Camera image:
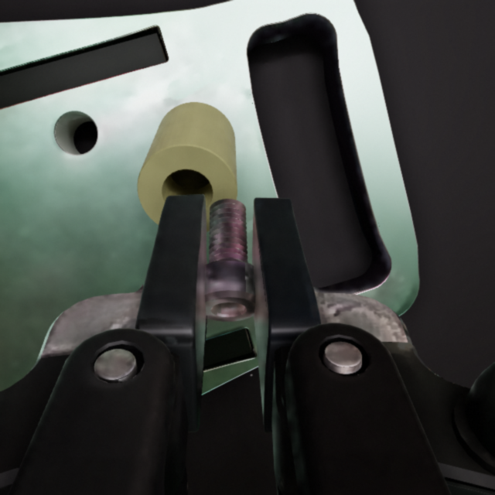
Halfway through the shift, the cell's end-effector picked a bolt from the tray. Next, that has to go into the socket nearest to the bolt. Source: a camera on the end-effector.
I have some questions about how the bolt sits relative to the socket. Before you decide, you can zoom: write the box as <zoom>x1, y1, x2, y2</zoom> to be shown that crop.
<zoom>100, 120, 350, 370</zoom>
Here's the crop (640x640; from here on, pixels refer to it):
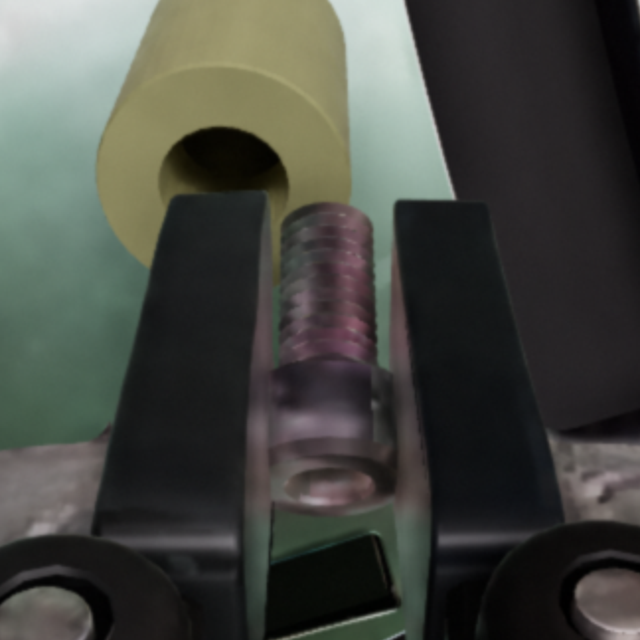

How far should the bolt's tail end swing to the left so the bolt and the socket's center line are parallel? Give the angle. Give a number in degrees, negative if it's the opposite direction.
+3

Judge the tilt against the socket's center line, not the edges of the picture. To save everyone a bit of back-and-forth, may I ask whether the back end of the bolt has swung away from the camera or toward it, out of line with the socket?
Away

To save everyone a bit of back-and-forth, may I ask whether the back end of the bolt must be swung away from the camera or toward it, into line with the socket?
Toward
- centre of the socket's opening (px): x=224, y=187
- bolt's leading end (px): x=326, y=231
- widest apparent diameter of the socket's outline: 132 px
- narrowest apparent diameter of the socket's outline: 117 px
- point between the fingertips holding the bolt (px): x=324, y=302
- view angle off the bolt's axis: 53 degrees
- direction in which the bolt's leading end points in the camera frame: [-0.03, -0.85, 0.53]
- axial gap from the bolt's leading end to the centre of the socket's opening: 8 mm
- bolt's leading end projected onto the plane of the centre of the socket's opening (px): x=326, y=189
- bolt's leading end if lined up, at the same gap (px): x=216, y=229
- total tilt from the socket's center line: 25 degrees
